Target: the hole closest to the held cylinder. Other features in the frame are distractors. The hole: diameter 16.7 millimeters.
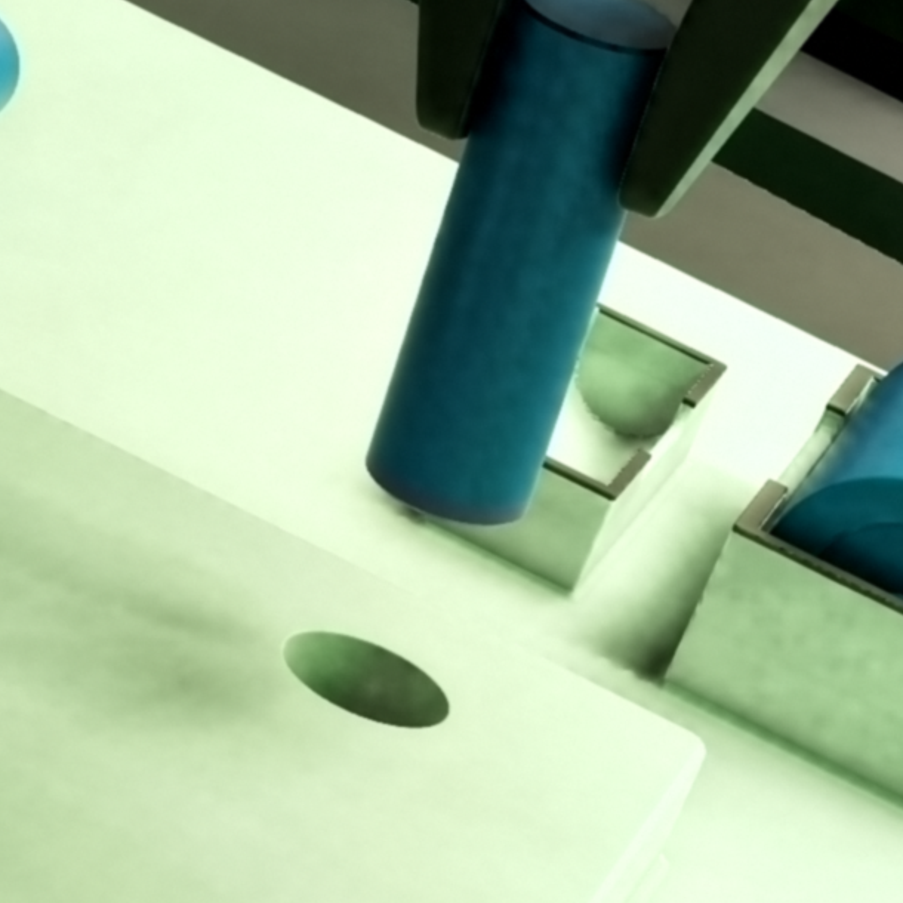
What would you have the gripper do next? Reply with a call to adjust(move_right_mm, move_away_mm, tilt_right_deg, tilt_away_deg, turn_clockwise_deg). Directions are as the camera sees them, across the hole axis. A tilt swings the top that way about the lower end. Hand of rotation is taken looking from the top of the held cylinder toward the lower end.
adjust(0.3, -1.6, 5, 2, 0)
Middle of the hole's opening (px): (366, 677)
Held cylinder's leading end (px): (445, 487)
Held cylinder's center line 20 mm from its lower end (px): (506, 299)
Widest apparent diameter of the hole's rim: 177 px
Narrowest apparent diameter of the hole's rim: 71 px
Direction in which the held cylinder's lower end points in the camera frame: [-0.30, 0.87, 0.39]
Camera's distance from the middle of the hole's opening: 51.2 cm
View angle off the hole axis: 66°
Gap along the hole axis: 20.5 mm
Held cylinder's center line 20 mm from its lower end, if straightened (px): (524, 303)
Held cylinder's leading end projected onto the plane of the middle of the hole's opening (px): (366, 670)
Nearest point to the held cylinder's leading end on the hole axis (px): (445, 494)
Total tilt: 5°
